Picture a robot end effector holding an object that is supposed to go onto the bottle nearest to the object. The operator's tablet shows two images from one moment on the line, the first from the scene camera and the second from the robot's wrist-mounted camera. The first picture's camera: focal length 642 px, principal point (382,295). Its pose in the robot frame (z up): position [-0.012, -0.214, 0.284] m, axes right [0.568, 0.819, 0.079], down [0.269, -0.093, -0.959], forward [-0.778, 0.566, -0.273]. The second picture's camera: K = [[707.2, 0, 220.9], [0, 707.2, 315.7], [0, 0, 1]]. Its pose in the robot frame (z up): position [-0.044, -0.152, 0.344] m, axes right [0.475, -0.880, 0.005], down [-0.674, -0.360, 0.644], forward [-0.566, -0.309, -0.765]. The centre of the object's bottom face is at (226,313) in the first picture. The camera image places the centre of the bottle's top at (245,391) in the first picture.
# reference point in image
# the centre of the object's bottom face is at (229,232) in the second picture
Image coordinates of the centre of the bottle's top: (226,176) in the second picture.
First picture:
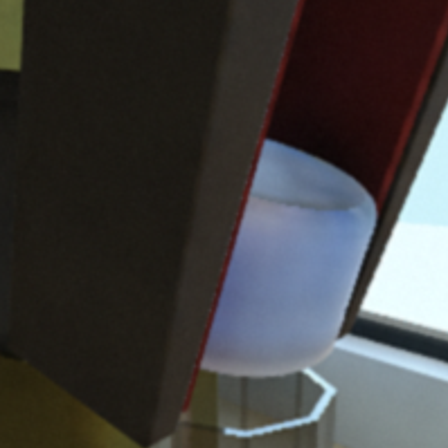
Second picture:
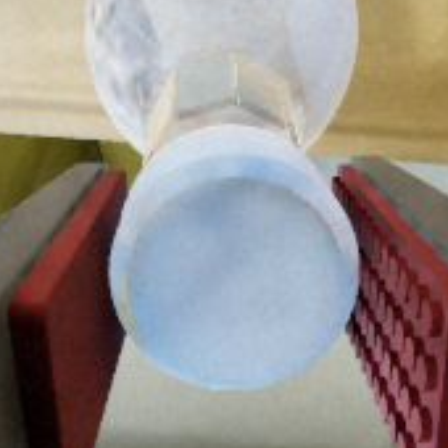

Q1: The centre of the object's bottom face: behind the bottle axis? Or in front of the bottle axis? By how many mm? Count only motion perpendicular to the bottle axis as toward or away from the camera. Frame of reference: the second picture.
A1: behind, 3.3 mm
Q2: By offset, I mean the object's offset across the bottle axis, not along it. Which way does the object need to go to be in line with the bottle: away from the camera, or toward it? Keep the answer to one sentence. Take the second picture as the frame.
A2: It needs to go toward the camera.
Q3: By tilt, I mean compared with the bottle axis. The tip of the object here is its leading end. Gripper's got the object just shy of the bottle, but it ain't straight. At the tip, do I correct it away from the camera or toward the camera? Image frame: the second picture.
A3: Toward
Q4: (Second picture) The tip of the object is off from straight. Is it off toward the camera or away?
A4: away
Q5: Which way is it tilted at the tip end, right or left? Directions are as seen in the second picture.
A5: left
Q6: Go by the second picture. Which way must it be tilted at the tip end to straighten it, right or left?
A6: right
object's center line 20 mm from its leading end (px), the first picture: (262,183)
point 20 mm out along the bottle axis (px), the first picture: (248,257)
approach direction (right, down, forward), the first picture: [-0.08, 0.96, 0.27]
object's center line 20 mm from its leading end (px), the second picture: (234,277)
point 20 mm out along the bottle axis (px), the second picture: (227,247)
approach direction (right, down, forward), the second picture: [0.00, -0.64, 0.76]
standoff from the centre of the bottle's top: 11.3 mm
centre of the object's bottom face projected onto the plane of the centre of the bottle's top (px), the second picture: (228,194)
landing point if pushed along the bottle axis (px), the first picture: (225,386)
